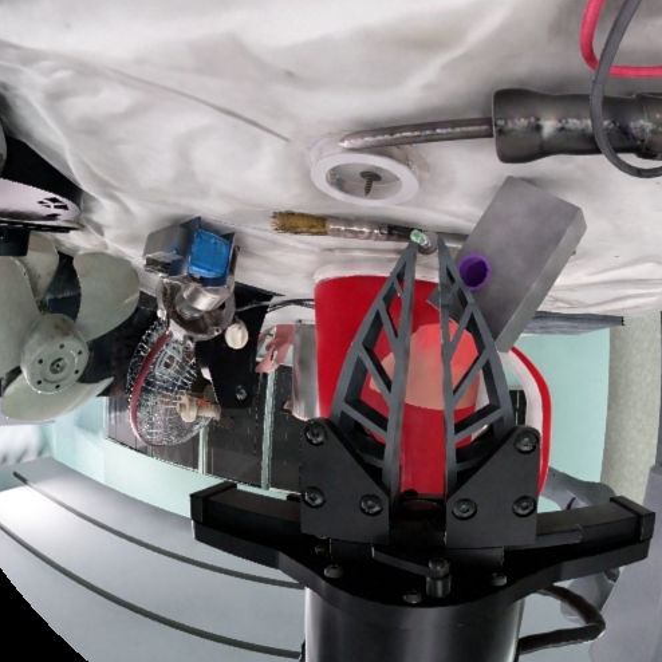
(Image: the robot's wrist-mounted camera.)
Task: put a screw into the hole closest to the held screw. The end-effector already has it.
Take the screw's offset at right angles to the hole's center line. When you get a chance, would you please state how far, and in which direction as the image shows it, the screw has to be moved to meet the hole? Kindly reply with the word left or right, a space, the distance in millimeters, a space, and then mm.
right 4.3 mm
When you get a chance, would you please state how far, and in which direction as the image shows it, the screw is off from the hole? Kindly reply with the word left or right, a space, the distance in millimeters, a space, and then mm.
left 4.3 mm
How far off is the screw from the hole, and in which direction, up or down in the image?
3.2 mm up
